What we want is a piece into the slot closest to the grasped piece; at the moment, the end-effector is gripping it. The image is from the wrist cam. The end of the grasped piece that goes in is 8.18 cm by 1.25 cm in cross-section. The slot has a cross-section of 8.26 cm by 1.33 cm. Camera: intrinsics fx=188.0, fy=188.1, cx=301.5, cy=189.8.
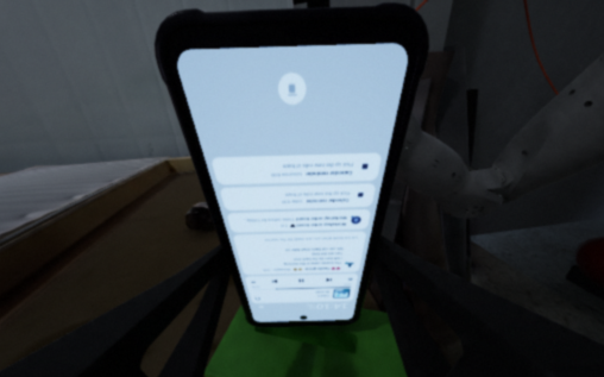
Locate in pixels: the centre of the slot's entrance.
[304, 332]
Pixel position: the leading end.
[303, 319]
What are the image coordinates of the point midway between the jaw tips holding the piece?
[300, 245]
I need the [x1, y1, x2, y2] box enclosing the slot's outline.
[253, 315, 358, 354]
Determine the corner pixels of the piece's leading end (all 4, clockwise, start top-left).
[260, 312], [346, 310], [350, 326], [257, 329]
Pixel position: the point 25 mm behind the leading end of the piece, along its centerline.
[302, 300]
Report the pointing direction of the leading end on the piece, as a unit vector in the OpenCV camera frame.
[0.03, 0.86, 0.51]
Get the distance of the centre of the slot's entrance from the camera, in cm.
18.9 cm
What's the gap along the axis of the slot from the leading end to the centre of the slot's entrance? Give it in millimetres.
19 mm
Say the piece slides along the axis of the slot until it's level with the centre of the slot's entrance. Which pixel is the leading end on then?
[304, 335]
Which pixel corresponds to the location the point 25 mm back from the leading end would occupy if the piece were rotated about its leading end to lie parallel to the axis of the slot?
[302, 295]
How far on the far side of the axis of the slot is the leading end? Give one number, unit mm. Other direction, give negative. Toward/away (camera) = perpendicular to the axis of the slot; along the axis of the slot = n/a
-2
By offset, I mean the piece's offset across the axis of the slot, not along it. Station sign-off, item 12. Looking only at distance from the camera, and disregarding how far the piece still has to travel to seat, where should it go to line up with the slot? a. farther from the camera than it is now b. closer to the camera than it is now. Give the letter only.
a
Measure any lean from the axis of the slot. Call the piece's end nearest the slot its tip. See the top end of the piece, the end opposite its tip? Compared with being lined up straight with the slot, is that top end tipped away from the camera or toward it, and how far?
Toward the camera, 8.2 degrees.
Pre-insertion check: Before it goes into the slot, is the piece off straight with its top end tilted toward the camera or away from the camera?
Its top end is tilted 8.2° toward the camera.
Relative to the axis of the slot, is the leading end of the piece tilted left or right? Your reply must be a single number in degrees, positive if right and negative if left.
-0.7
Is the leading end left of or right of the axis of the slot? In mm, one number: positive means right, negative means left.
0
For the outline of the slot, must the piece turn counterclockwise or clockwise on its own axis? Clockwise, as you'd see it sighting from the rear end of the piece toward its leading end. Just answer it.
Clockwise
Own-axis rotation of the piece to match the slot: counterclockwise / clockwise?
Clockwise
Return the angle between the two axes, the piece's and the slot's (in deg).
8.3
